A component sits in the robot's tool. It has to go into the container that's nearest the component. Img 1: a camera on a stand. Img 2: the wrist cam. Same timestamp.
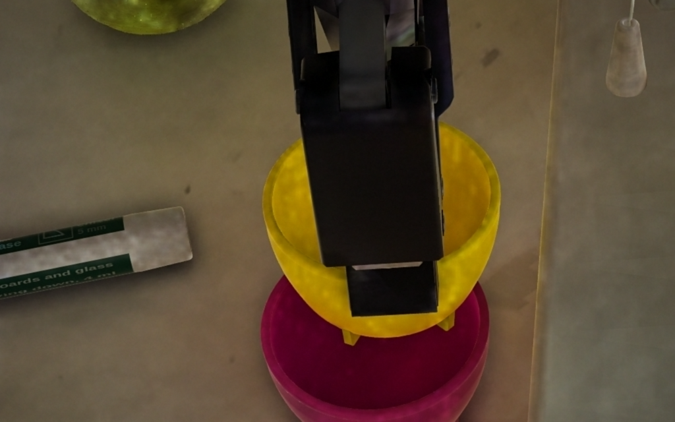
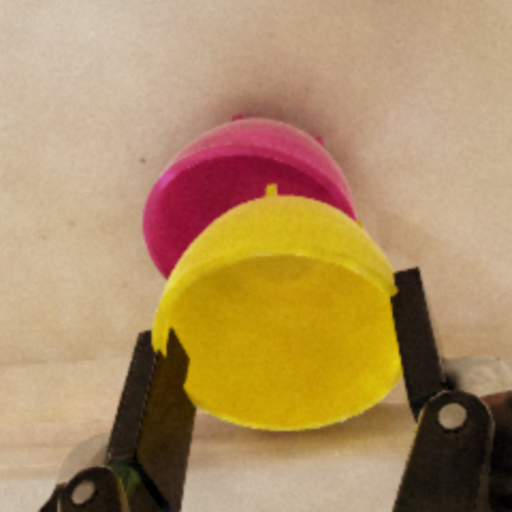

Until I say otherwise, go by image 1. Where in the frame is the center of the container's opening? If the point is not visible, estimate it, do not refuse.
(374, 321)

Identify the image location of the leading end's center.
(388, 286)

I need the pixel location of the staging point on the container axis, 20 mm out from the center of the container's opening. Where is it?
(367, 273)

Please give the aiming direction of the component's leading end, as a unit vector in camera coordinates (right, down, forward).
[0.07, 0.70, 0.71]

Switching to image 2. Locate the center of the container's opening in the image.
(249, 241)

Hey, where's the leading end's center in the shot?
(285, 252)

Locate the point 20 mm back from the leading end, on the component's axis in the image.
(284, 304)

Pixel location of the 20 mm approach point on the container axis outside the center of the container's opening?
(237, 291)

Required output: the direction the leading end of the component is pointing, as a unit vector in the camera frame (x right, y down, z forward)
[0.00, -0.56, 0.83]

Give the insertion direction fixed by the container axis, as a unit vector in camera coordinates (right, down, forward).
[0.08, -0.55, 0.83]

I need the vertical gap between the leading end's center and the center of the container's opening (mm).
2.4

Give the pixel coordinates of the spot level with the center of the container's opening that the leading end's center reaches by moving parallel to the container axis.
(286, 246)

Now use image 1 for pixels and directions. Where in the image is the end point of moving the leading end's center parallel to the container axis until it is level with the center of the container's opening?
(389, 292)

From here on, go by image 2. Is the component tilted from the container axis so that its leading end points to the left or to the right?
left

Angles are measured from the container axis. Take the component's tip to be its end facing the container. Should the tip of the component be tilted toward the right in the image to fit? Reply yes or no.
yes

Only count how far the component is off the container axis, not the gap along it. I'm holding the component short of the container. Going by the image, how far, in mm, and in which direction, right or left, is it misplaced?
9.9 mm, right

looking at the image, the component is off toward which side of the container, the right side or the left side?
the right side

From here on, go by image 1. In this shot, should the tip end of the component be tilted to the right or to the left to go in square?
It should be tilted to the right.

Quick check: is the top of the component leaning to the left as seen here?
No.
